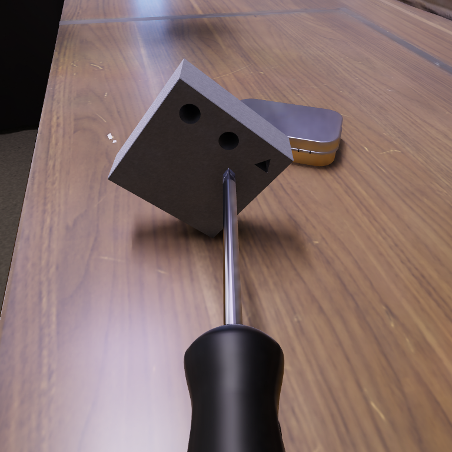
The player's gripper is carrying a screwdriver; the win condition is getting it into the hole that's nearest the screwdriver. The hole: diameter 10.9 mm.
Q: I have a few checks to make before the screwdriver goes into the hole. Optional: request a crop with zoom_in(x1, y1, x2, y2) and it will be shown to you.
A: zoom_in(170, 110, 280, 220)
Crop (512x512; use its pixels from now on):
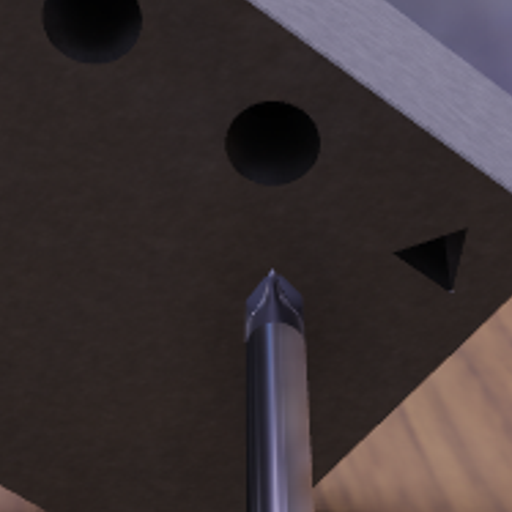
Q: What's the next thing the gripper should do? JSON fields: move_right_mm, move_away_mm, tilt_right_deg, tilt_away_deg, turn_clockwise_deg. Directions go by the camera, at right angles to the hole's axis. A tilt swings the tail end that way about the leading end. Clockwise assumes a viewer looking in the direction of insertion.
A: {"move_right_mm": -0.1, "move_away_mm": -2.3, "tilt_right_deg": -1, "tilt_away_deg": 3, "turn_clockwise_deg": 0}
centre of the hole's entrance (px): (272, 144)
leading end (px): (273, 276)
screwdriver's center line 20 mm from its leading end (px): (275, 380)
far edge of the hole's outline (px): (272, 185)
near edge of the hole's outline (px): (272, 100)
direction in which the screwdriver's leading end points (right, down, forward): [-0.01, -0.61, 0.79]
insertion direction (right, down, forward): [0.00, -0.66, 0.75]
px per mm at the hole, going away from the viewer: 7.7
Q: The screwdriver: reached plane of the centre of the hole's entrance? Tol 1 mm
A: no
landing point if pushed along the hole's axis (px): (273, 161)
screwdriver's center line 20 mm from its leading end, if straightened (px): (273, 390)
